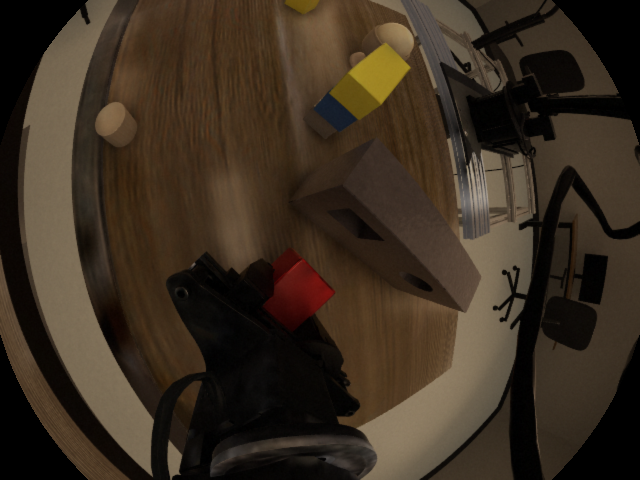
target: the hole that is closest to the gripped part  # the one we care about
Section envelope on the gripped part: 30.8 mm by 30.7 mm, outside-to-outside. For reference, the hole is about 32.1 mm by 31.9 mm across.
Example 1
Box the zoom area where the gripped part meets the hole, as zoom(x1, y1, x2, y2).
zoom(180, 130, 420, 370)
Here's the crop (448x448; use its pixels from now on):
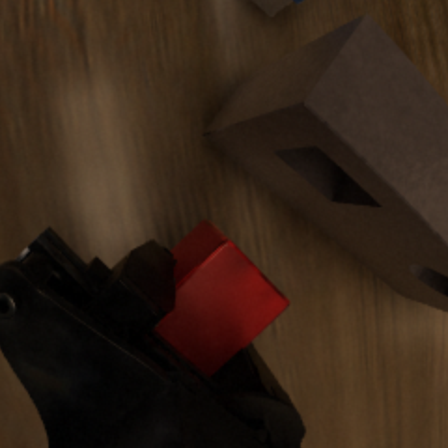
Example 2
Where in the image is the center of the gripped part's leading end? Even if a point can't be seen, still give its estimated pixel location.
(247, 257)
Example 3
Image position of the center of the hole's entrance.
(324, 177)
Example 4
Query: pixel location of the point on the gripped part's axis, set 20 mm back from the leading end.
(203, 299)
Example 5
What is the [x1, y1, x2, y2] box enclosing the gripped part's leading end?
[206, 215, 293, 304]
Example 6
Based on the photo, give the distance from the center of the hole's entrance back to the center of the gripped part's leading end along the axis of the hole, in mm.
37
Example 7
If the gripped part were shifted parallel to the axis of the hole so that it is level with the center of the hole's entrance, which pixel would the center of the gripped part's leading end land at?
(307, 166)
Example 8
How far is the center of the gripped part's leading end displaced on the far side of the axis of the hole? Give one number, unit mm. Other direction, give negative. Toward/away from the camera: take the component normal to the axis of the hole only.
0
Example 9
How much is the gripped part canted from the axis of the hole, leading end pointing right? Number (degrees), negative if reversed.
13
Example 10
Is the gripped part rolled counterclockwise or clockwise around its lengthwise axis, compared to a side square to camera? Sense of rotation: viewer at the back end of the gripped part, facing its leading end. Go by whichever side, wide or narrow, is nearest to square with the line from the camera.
Clockwise
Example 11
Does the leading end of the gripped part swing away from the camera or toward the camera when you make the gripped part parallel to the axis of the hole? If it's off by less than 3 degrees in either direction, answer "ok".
ok
